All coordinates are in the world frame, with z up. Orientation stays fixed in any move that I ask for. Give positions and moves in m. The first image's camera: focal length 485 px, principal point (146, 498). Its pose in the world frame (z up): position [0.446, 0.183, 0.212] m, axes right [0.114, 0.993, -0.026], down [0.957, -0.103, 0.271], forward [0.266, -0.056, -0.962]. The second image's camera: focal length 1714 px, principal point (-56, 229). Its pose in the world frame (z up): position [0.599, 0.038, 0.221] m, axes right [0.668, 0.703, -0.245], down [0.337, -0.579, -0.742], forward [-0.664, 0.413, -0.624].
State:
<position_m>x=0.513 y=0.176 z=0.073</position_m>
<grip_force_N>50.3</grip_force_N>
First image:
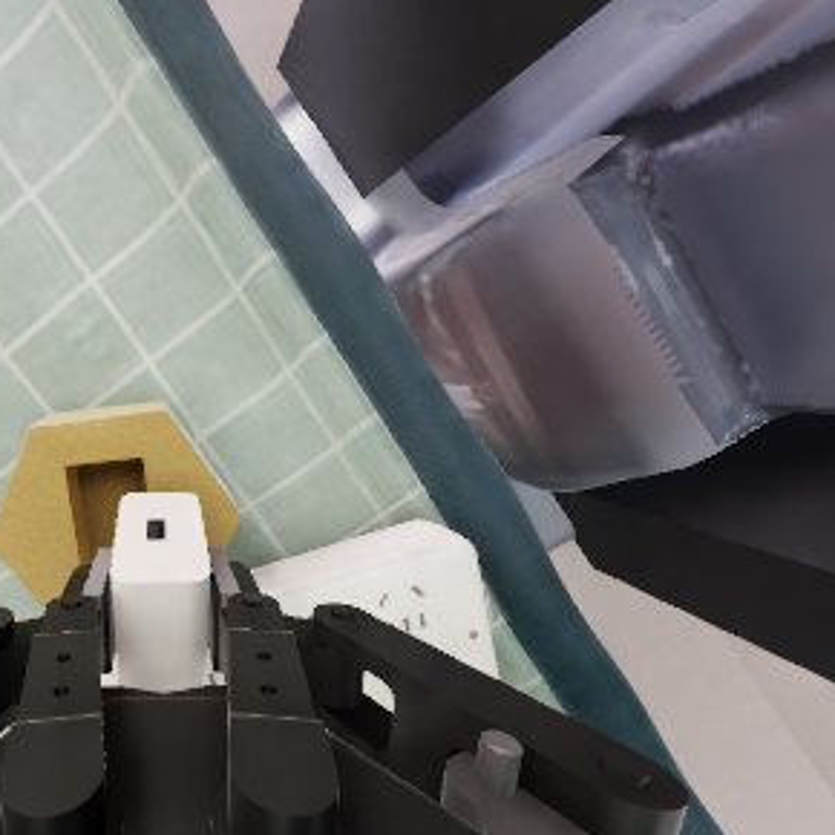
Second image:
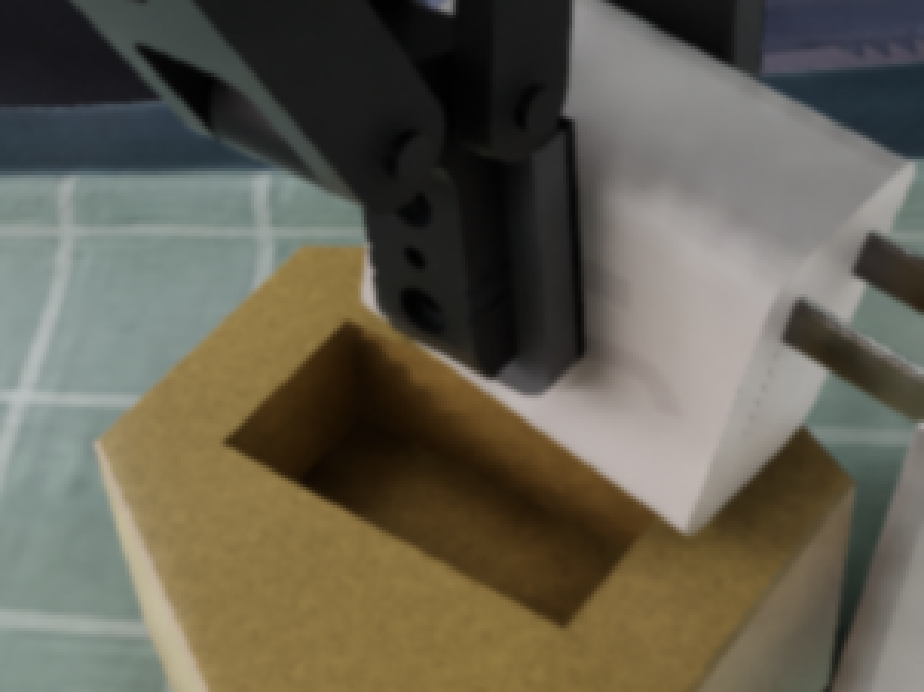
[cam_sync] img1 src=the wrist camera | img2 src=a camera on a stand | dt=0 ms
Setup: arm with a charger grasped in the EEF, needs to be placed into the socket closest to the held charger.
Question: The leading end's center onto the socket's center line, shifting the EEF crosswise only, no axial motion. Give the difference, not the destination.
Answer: x=-0.008 y=-0.017 z=0.000
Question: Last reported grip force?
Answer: 50.3 N
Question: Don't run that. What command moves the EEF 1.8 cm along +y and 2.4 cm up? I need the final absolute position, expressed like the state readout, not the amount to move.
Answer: x=0.513 y=0.194 z=0.097
